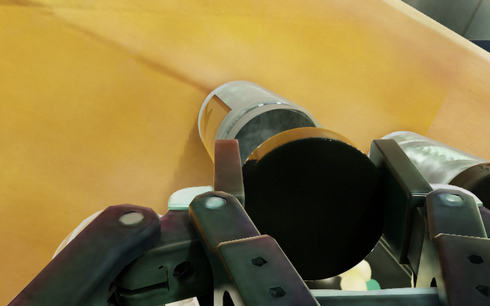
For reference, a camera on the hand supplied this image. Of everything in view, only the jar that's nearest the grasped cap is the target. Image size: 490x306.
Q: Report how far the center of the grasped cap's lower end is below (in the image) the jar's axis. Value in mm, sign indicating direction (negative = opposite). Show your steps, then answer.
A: Leading end at (306, 196), jar at (276, 157)
Gap along the axis ≈ 34.4 mm
Pushed straight on, it lands at (279, 169)
Its miss has a component of 11.4 px toward the bottom of the picture
Scale that way ≈ 2.63 px/mm
Offset = 11.4 / 2.63 = 4.3 mm
Answer: 4.3

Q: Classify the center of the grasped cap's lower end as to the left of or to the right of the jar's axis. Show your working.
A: Leading end at (306, 196), jar at (276, 157)
Gap along the axis ≈ 34.4 mm
Pushed straight on, it lands at (279, 169)
Its miss has a component of 3.0 px right
Scale that way ≈ 2.64 px/mm
Offset = 3.0 / 2.64 = 1.1 mm
Answer: right

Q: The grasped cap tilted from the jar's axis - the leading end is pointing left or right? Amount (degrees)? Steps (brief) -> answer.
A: Leading end at (306, 196)
10 mm back along its center line: (311, 208)
If it were straight, that would be at (315, 207)
The difference has a component of 4.4 px left
At about 3.3 px/mm, that's 4.4 / 3.3 = 1.3 mm
Its rear end leans asin(1.3 / 10) = 7° that way, so its leading end points right
Answer: right, 7°
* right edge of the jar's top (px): (324, 155)
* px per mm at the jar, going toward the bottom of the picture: 2.6
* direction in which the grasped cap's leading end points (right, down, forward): [-0.05, -0.28, 0.96]
